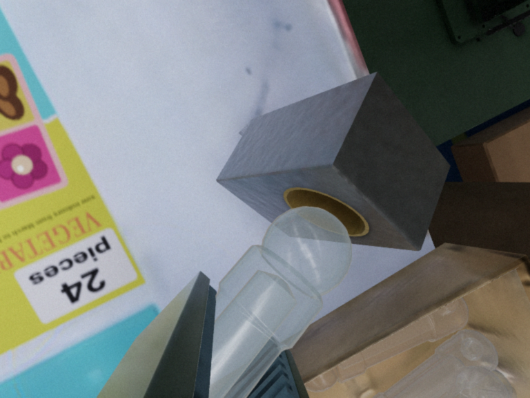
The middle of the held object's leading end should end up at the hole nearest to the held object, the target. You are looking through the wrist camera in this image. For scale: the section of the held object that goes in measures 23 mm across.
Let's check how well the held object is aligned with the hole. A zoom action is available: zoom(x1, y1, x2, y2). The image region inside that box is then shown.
zoom(230, 98, 530, 398)
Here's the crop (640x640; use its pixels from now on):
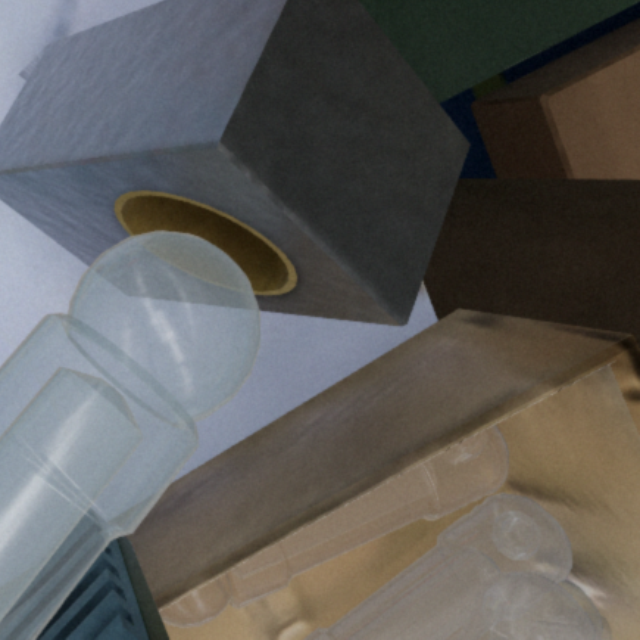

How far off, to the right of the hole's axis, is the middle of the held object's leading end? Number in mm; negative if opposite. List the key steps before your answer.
Leading end at [220, 256], hole at [202, 245]
Gap along the axis ≈ 2.2 mm
Pushed straight in, it lands at [226, 241]
Its miss has a component of 20.9 px to the right
Scale that way ≈ 7.83 px/mm
Offset = 20.9 / 7.83 = 2.7 mm
Final answer: 2.7

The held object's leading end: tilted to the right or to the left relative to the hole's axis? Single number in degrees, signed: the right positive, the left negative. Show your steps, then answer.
Leading end at [220, 256]
30 mm back along its center line: [64, 447]
If it were straight, that would be at [117, 483]
The difference has a component of 63.0 px to the left
At about 8.85 px/mm, that's 63.0 / 8.85 = 7.1 mm
Its back end leans asin(7.1 / 30) = 14° that way, so its leading end points to the right
Final answer: 14

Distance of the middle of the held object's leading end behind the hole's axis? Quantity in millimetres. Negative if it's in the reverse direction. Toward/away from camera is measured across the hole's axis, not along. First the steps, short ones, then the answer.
Leading end at [220, 256], hole at [202, 245]
Gap along the axis ≈ 2.2 mm
Pushed straight in, it lands at [226, 241]
Its miss has a component of 13.9 px toward the viewer
Scale that way ≈ 2.81 px/mm
Offset = 13.9 / 2.81 = 4.9 mm
Final answer: -4.9
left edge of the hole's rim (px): [120, 208]
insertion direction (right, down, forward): [0.45, -0.83, 0.32]
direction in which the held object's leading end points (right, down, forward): [0.65, -0.72, 0.25]
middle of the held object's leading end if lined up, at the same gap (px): [195, 260]
